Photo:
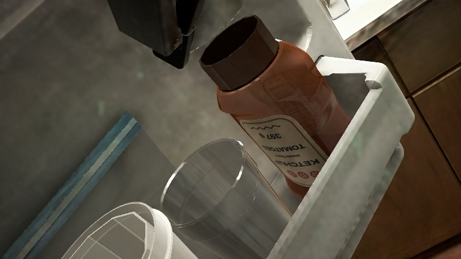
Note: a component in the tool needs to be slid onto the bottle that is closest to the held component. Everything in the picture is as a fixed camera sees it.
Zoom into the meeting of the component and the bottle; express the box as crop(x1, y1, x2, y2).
crop(180, 0, 300, 120)
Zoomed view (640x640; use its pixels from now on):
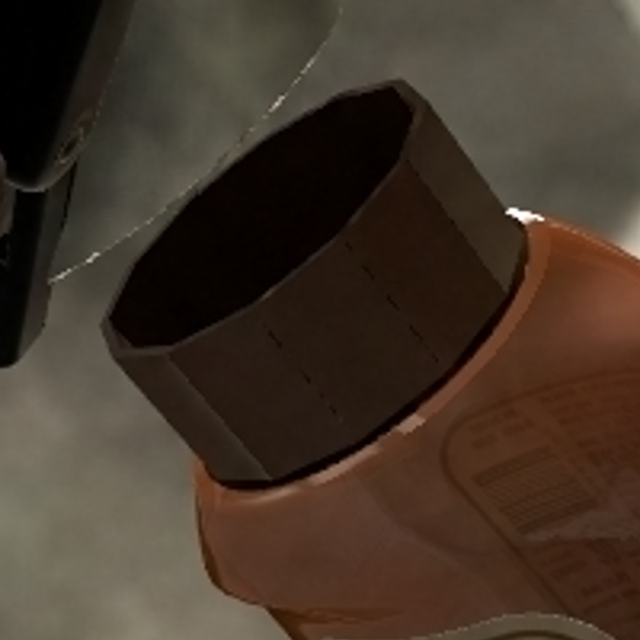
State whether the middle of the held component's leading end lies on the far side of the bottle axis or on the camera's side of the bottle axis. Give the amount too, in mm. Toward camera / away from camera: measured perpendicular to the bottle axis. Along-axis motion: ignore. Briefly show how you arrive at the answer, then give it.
Leading end at [156, 134], bottle at [257, 214]
Gap along the axis ≈ 15.1 mm
Pushed straight on, it lands at [236, 233]
Its miss has a component of 0.6 px towards the camera
Scale that way ≈ 2.68 px/mm
Offset = 0.6 / 2.68 = 0.2 mm
=> camera's side, 0.2 mm
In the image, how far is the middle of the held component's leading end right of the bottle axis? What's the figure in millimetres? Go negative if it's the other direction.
-3.3
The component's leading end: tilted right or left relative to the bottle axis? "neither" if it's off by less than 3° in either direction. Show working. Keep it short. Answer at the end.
Leading end at [156, 134]
10 mm back along its center line: [100, 65]
If it were straight, that would be at [100, 65]
The difference has a component of 0.1 px left
At about 8.98 px/mm, that's 0.1 / 8.98 = 0.0 mm
Its upper end leans asin(0.0 / 10) = 0° that way
=> neither
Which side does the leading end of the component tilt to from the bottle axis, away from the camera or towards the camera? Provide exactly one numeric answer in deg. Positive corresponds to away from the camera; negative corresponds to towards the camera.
-1
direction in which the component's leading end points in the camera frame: [0.60, 0.66, 0.45]
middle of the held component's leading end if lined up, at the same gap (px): [178, 115]
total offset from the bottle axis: 3.3 mm
